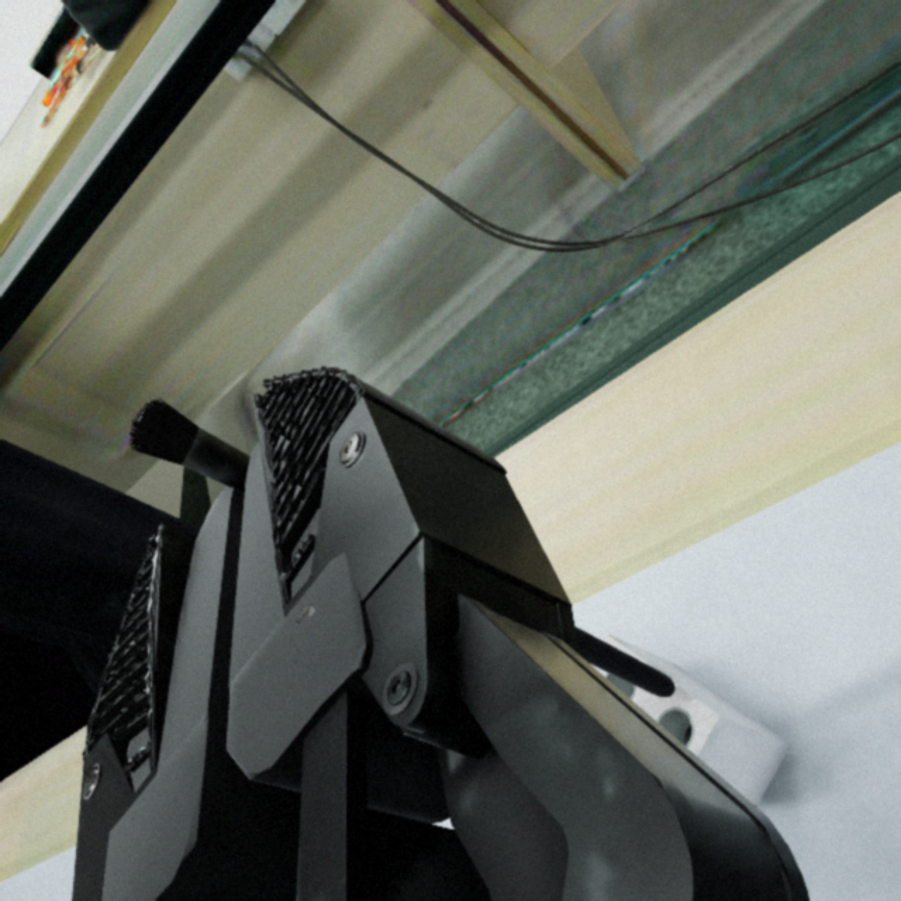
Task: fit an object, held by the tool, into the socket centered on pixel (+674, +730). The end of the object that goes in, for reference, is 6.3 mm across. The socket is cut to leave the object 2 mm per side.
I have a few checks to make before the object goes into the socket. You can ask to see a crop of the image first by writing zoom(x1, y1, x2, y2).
zoom(540, 580, 740, 780)
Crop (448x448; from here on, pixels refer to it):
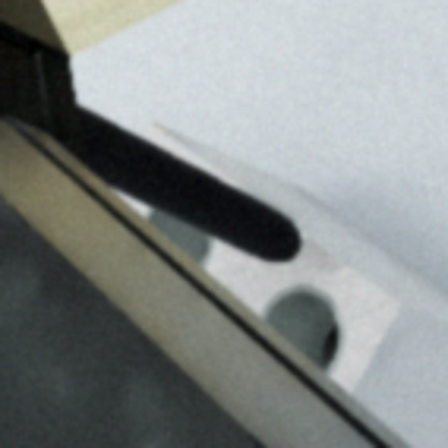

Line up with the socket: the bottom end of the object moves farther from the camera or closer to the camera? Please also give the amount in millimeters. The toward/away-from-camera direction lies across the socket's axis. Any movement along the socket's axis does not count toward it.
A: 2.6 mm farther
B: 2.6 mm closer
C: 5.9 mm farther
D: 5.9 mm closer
B

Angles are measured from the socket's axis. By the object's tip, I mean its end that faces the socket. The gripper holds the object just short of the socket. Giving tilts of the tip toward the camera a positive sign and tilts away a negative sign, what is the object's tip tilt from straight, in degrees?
+9°

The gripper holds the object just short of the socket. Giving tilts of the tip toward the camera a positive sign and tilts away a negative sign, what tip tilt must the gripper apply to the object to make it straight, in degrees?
-9°

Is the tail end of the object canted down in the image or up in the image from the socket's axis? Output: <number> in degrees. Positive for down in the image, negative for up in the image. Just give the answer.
-4

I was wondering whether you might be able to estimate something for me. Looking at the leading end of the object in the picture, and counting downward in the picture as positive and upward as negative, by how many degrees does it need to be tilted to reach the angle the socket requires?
-4°

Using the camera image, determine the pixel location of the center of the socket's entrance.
(299, 337)

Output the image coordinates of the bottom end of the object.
(293, 247)

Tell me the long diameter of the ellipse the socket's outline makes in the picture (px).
92

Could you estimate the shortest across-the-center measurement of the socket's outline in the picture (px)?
77

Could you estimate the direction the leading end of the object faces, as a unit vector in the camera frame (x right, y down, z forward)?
[0.77, 0.46, 0.44]

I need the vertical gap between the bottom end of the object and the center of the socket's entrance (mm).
2.7

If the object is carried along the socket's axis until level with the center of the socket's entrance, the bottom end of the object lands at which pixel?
(306, 252)

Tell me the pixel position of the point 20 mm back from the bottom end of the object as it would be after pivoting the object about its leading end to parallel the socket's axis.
(192, 205)
